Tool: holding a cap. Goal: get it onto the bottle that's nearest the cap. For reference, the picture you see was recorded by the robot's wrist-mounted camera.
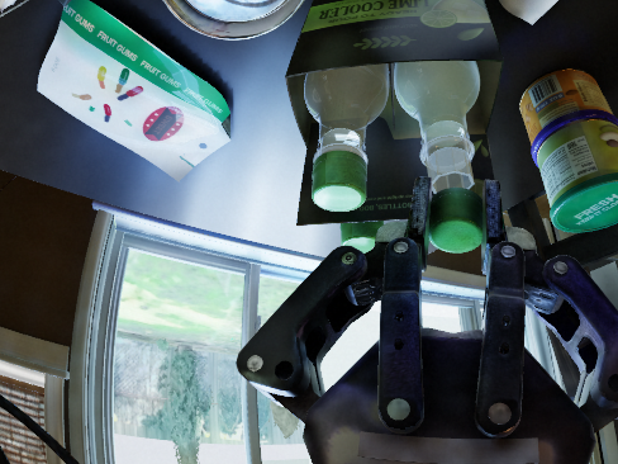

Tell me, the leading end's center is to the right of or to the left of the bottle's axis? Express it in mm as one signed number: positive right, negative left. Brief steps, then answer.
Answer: Leading end at x=456, y=207, bottle at x=451, y=184
Gap along the axis ≈ 7.7 mm
Pushed straight on, it lands at x=454, y=193
Its miss has a component of 1.3 px right
Scale that way ≈ 2.17 px/mm
Offset = 1.3 / 2.17 = 0.6 mm
Final answer: 0.6
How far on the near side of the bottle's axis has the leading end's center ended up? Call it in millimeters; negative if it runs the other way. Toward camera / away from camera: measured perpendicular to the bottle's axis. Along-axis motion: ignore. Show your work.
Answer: Leading end at x=456, y=207, bottle at x=451, y=184
Gap along the axis ≈ 7.7 mm
Pushed straight on, it lands at x=454, y=193
Its miss has a component of 9.5 px to the far side
Scale that way ≈ 1.16 px/mm
Offset = 9.5 / 1.16 = 8.2 mm
Final answer: -8.2
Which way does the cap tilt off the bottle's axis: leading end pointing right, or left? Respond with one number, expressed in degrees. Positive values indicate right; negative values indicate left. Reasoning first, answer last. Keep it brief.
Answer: Leading end at x=456, y=207
10 mm back along its center line: x=456, y=223
If it were straight, that would be at x=459, y=226
The difference has a component of 3.0 px left
At about 2.24 px/mm, that's 3.0 / 2.24 = 1.3 mm
Its rear end leans asin(1.3 / 10) = 7° that way, so its leading end points right
Final answer: 7
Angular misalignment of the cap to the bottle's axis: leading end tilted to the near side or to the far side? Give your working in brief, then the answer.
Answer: If it were straight, the cap would be seen about 61° from end-on
It's seen about 46° from end-on
Its rear end leans 61 - 46 = 15° to the near side, so its leading end points to the far side
Final answer: Far side
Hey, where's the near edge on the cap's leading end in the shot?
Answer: x=454, y=187
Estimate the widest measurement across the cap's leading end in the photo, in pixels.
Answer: 56
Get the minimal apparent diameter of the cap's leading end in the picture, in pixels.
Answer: 39
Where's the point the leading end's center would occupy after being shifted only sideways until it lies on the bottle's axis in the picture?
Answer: x=454, y=198
